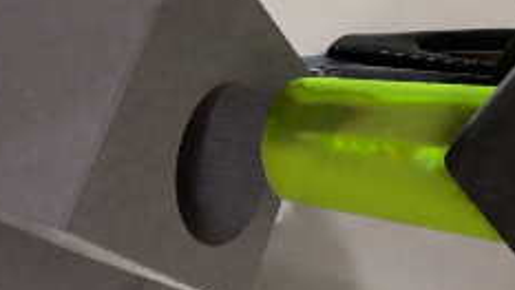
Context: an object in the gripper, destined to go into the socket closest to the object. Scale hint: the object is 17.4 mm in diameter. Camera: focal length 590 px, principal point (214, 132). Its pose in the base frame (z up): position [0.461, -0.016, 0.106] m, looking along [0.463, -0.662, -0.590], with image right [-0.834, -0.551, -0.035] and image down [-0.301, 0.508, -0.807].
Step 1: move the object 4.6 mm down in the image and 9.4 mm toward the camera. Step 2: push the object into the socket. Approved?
Yes. It's already straight, so go ahead.
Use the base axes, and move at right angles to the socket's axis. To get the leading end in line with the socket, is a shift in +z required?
yes
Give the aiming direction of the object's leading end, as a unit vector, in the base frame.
[0.97, 0.00, -0.23]
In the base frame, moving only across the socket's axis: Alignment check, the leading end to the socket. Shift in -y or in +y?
+y
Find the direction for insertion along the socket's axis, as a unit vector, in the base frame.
[0.98, 0.00, -0.22]
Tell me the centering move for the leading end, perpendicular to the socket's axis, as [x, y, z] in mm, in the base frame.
[0.4, 10.3, 1.9]
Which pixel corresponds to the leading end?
(289, 138)
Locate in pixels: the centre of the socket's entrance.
(229, 163)
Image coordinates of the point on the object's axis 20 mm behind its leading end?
(436, 156)
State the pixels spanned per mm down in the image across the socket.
7.7
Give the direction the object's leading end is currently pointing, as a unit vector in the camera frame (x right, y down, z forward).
[-0.80, -0.10, 0.59]
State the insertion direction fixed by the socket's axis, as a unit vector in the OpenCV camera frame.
[-0.80, -0.11, 0.58]
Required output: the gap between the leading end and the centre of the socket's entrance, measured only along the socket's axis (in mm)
3.2 mm
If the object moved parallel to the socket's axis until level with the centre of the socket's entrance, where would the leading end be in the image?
(270, 136)
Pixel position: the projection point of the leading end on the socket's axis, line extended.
(249, 167)
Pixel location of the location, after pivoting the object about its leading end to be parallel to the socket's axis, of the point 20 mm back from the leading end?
(436, 158)
